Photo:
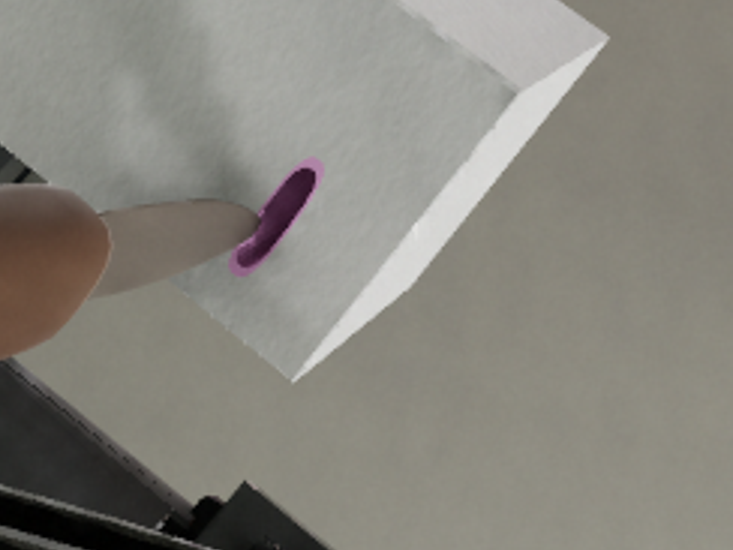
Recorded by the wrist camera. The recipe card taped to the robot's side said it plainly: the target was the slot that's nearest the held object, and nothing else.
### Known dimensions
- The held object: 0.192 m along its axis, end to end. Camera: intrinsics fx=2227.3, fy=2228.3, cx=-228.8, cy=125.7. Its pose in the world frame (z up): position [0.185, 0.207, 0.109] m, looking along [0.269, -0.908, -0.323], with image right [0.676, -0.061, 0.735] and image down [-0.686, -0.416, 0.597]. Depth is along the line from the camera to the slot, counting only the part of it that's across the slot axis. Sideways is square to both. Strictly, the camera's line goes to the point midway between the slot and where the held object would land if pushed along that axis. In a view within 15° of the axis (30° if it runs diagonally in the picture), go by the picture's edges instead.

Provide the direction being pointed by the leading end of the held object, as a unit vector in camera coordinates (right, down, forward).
[0.60, -0.04, 0.80]
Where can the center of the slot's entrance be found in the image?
[275, 218]
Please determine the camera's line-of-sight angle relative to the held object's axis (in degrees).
25
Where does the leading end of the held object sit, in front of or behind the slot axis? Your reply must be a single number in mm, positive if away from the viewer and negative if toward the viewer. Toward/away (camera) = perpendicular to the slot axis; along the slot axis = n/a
3
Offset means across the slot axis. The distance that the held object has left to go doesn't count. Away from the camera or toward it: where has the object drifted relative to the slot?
Away from it
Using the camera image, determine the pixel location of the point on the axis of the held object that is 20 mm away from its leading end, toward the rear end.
[169, 243]
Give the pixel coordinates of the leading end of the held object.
[254, 228]
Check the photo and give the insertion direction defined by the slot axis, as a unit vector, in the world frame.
[0.66, -0.75, 0.00]
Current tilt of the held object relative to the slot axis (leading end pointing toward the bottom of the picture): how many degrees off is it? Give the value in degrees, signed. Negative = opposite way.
9
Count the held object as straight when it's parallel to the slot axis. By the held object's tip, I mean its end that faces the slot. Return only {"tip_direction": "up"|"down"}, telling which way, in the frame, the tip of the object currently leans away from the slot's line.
{"tip_direction": "down"}
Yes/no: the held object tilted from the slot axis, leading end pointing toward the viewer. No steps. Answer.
Yes
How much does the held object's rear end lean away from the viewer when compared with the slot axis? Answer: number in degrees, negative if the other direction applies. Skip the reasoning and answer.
4
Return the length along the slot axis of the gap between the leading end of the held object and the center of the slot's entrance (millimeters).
0
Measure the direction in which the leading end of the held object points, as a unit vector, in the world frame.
[0.65, -0.74, 0.16]
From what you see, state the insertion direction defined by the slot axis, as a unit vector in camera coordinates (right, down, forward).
[0.49, -0.14, 0.86]
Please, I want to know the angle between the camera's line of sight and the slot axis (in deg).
20
